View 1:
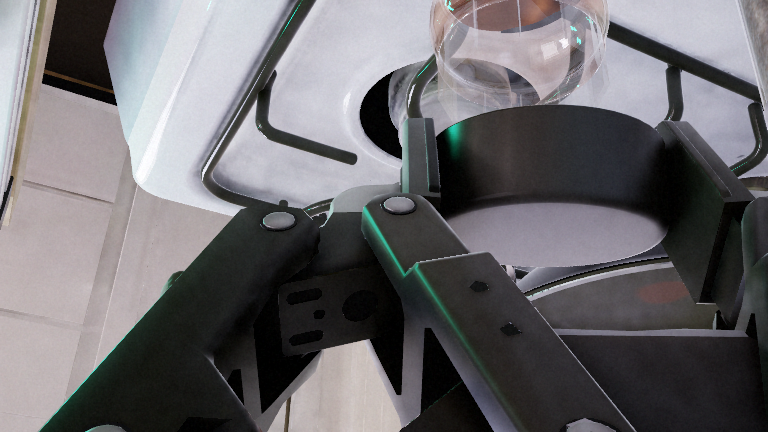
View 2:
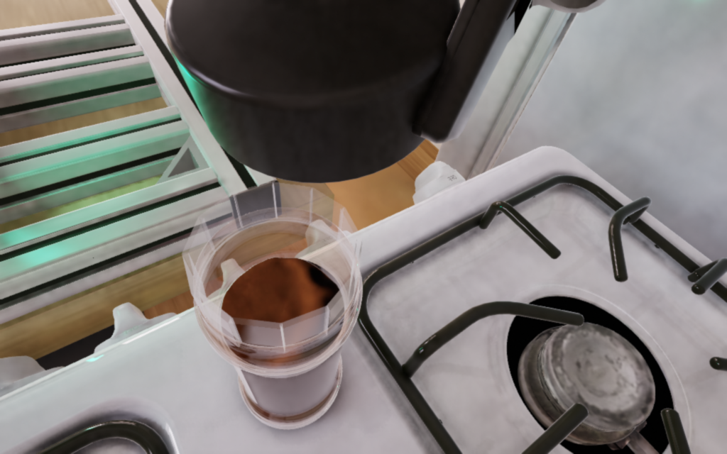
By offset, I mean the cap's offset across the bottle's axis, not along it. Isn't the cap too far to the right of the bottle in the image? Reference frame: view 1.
Yes
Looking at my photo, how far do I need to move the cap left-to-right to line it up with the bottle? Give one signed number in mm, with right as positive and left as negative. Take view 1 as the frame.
-3.7 mm
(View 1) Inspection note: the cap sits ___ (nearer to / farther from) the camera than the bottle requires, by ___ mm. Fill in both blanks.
Nearer to, 20.3 mm
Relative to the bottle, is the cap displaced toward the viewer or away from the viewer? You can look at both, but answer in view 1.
Toward the viewer
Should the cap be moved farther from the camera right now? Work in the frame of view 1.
Yes
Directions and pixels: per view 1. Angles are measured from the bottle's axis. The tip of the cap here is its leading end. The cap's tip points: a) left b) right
b
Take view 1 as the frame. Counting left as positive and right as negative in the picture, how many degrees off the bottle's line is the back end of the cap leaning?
4°
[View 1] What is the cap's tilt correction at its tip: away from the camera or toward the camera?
The tip needs 11° away from the camera.
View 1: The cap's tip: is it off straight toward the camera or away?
Toward, by 11°.
